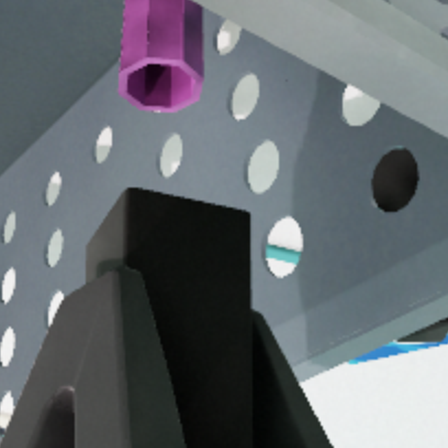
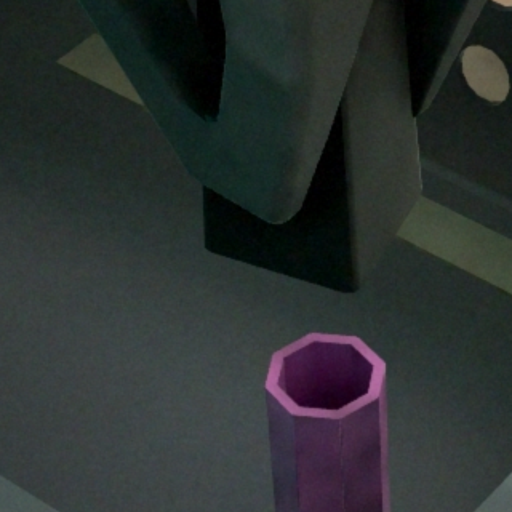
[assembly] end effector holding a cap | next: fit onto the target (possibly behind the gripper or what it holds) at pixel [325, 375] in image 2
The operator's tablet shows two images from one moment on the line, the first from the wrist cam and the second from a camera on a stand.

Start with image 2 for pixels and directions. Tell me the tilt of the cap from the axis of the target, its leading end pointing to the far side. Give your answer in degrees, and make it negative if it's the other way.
0.9
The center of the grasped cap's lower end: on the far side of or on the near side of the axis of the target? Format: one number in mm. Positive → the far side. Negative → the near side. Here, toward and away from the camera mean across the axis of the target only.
-1.6
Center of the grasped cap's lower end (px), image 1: [166, 231]
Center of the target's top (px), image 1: [160, 86]
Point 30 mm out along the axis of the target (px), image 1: [155, 243]
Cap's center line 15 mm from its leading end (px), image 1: [166, 328]
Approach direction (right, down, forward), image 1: [-0.02, -0.76, 0.65]
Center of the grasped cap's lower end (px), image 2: [314, 217]
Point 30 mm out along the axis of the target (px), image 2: [315, 194]
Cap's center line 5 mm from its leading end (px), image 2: [312, 185]
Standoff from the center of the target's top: 27.9 mm
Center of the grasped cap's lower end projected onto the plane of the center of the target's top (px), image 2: [323, 384]
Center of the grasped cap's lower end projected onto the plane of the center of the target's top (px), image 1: [169, 86]
